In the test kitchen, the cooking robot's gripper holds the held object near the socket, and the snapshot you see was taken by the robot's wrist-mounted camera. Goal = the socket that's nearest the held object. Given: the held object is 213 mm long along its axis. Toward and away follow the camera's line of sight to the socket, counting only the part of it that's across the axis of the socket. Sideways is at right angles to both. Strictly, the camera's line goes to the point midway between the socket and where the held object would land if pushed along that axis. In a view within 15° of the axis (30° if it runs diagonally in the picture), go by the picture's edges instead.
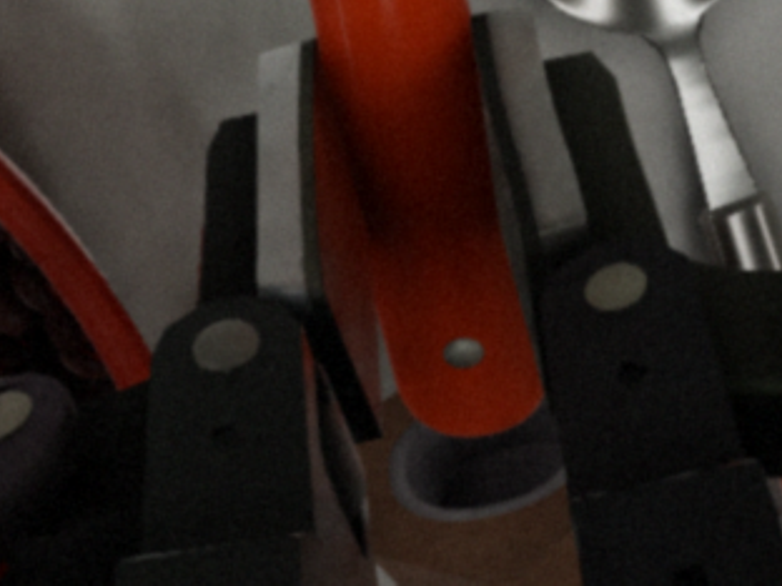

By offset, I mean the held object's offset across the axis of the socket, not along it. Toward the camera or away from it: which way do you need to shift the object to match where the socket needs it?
Away
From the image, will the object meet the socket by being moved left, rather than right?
Yes
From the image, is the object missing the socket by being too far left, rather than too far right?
No
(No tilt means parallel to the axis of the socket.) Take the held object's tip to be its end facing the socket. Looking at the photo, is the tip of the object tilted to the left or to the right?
To the left.
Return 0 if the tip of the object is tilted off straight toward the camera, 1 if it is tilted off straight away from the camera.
0
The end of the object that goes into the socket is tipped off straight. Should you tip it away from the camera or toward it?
away
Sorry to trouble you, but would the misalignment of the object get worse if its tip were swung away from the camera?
No
